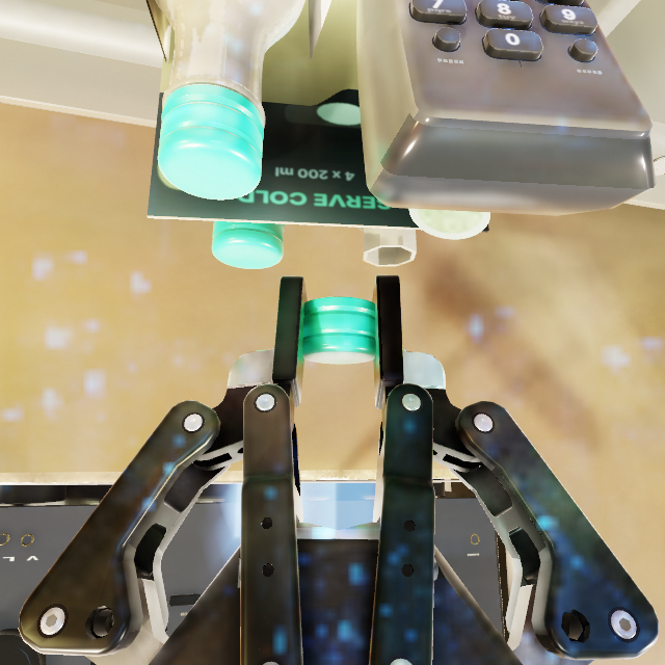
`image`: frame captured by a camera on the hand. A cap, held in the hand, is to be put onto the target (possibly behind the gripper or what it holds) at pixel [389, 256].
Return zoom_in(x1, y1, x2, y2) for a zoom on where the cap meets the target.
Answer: zoom_in(160, 130, 480, 450)
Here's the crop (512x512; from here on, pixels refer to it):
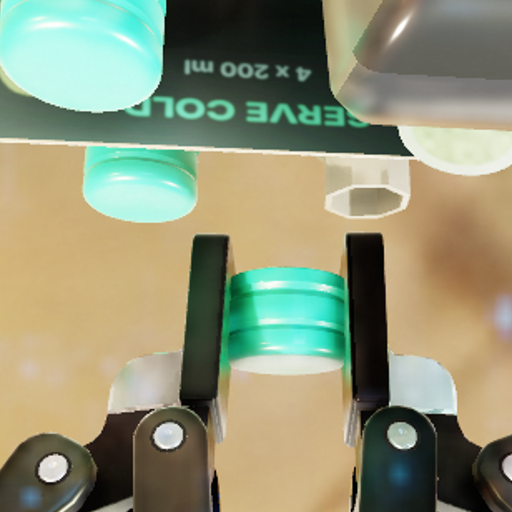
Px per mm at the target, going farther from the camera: 1.7
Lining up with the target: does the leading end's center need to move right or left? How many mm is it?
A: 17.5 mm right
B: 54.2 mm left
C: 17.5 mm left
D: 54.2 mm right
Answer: A
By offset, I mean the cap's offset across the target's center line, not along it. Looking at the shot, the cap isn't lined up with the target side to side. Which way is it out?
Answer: Left
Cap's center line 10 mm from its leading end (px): (286, 332)
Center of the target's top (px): (366, 202)
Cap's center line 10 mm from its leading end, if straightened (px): (286, 332)
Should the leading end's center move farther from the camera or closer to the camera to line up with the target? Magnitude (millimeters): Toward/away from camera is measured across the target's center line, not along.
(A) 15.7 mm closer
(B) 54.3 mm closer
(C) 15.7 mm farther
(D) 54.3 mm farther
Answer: C
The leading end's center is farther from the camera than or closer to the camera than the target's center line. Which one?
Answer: Closer
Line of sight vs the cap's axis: 73°
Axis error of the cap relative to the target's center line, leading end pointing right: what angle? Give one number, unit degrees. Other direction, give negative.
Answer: 0
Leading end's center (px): (286, 285)
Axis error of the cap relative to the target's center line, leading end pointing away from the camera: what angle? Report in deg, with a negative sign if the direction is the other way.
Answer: -1
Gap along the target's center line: 24.6 mm
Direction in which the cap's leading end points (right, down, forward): [0.01, -0.97, 0.24]
